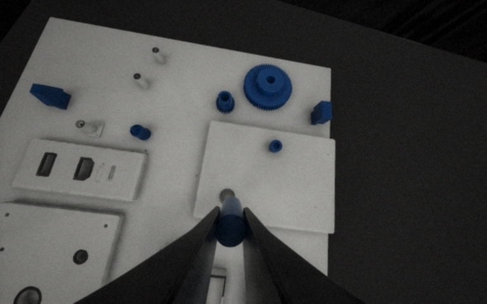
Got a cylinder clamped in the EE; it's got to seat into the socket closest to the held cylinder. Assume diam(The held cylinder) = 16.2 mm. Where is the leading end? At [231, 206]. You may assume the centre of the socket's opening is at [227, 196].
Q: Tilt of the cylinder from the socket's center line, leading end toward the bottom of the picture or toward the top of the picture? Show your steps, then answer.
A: Leading end at [231, 206]
30 mm back along its center line: [231, 217]
If it were straight, that would be at [231, 214]
The difference has a component of 3.5 px toward the bottom of the picture
At about 1.65 px/mm, that's 3.5 / 1.65 = 2.1 mm
Its back end leans asin(2.1 / 30) = 4° that way, so its leading end points toward the top of the picture
Final answer: up
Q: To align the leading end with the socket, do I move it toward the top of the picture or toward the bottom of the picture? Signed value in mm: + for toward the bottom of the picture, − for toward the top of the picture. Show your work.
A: Leading end at [231, 206], socket at [227, 196]
Gap along the axis ≈ 29.0 mm
Pushed straight in, it lands at [231, 201]
Its miss has a component of 4.5 px toward the bottom of the picture
Scale that way ≈ 0.99 px/mm
Offset = 4.5 / 0.99 = 4.5 mm
Final answer: -4.5
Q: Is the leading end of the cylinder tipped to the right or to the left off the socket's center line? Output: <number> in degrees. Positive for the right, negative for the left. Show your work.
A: Leading end at [231, 206]
30 mm back along its center line: [231, 217]
If it were straight, that would be at [231, 214]
The difference has a component of 0.5 px to the left
At about 1.55 px/mm, that's 0.5 / 1.55 = 0.3 mm
Its back end leans asin(0.3 / 30) = 1° that way, so its leading end points to the right
Final answer: 1
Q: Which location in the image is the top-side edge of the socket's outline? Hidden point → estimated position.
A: [227, 188]
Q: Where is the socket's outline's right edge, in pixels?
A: [235, 196]
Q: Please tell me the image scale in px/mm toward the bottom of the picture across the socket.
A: 1.0
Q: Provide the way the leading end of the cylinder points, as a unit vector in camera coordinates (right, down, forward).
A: [-0.07, 0.12, 0.99]
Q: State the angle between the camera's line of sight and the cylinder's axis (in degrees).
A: 14°
